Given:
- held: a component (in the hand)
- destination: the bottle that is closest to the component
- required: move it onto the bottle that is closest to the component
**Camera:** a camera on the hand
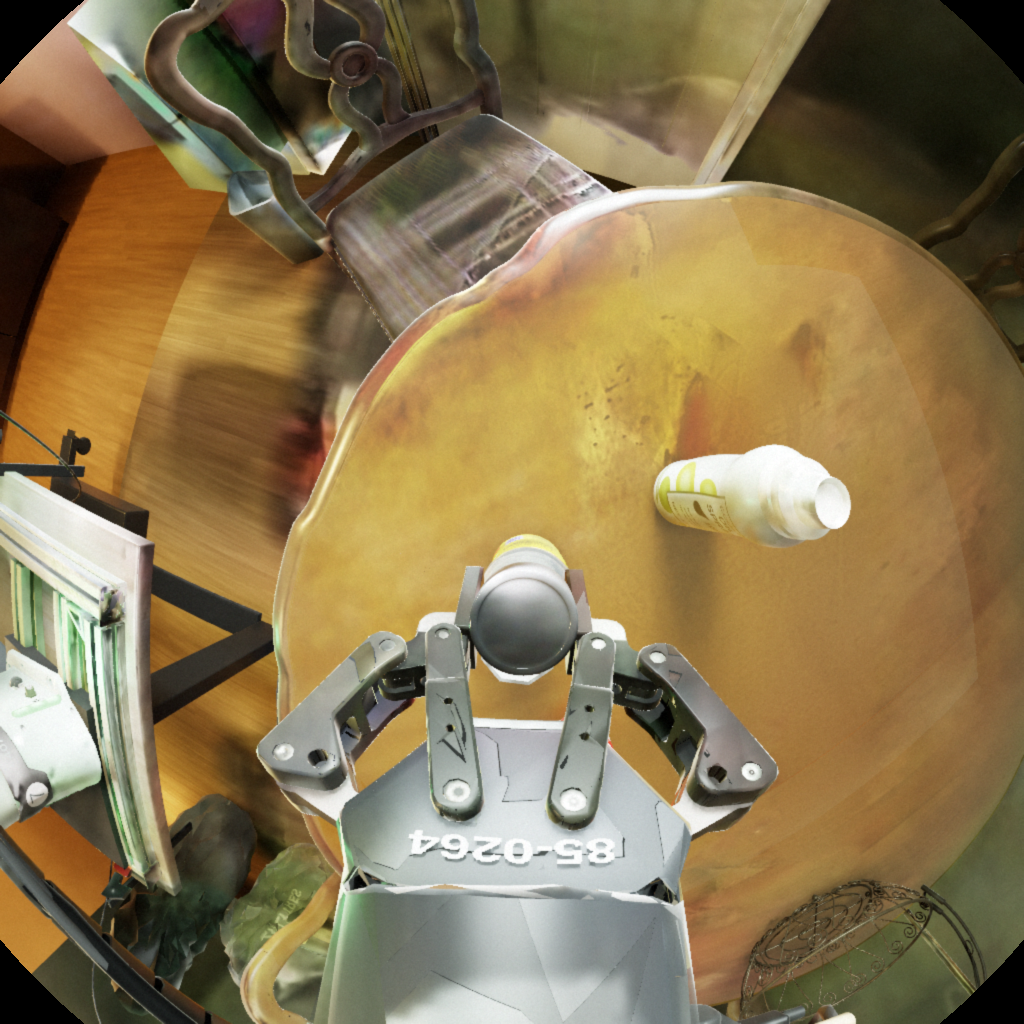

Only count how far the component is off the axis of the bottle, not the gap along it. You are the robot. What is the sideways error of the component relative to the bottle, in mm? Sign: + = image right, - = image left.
+1 mm
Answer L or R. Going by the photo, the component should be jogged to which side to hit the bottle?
L
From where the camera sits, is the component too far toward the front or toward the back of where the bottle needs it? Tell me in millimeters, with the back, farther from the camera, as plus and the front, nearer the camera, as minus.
-19 mm
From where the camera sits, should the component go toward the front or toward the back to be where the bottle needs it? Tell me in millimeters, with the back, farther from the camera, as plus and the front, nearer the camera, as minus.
+19 mm
